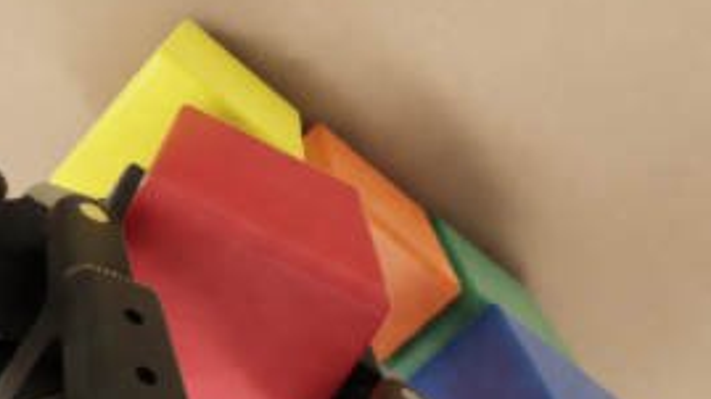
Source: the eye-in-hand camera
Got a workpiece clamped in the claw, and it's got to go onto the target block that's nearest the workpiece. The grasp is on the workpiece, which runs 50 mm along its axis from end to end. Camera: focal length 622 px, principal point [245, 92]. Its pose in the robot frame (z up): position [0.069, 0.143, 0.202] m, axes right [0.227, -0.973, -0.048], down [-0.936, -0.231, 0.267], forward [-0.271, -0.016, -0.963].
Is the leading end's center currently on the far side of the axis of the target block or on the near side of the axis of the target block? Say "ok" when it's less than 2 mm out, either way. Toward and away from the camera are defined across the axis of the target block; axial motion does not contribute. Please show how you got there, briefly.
Leading end at [228, 223], target block at [174, 177]
Gap along the axis ≈ 6.2 mm
Pushed straight on, it lands at [230, 212]
Its miss has a component of 20.4 px to the far side
Scale that way ≈ 3.44 px/mm
Offset = 20.4 / 3.44 = 5.9 mm
Answer: Far side
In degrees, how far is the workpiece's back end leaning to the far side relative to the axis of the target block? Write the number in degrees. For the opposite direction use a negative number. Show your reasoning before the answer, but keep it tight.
If it were straight, the workpiece would be seen about 28° from end-on
It's seen about 28° from end-on
Its back end leans 28 - 28 = 0°
Answer: 0
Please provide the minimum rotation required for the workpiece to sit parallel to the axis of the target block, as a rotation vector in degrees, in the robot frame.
[0, 0, 0]
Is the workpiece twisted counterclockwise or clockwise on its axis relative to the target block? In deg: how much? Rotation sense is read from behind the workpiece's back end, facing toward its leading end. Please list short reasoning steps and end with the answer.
Across its leading end, its midline runs from [142, 181] to [313, 264]
Matched to the target block, that would run from [154, 164] to [300, 280]
So it's rolled about 14° counterclockwise
Answer: Counterclockwise, 14 degrees
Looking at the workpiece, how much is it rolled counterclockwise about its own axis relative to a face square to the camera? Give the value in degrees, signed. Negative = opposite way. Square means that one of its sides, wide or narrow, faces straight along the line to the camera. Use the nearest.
-19
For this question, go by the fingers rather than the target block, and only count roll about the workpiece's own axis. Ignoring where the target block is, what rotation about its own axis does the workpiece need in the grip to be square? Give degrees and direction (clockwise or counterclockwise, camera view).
6° clockwise
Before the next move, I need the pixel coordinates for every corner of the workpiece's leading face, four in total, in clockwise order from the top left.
[183, 99], [360, 187], [269, 335], [103, 257]
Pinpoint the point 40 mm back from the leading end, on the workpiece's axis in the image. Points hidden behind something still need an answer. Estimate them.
[214, 320]
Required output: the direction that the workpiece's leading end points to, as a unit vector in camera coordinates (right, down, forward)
[0.05, -0.27, 0.96]
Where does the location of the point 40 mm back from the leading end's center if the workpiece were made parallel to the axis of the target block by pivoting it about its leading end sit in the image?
[213, 319]
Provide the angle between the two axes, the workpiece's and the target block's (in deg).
0 degrees
